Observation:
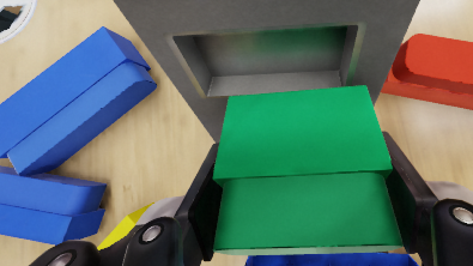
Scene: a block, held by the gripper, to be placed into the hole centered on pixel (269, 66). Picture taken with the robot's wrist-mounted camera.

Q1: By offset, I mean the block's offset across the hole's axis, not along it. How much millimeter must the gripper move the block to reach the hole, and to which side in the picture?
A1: 13.0 mm to the left

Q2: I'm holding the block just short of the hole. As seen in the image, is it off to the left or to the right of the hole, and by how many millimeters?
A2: To the right, 13.0 mm

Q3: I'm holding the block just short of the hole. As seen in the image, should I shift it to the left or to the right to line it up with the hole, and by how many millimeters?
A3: To the left, 13.0 mm

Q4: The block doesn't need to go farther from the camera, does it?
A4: No, it doesn't.

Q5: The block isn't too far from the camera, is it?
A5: Yes, it is.

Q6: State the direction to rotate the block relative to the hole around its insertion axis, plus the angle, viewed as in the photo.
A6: clockwise, 3°
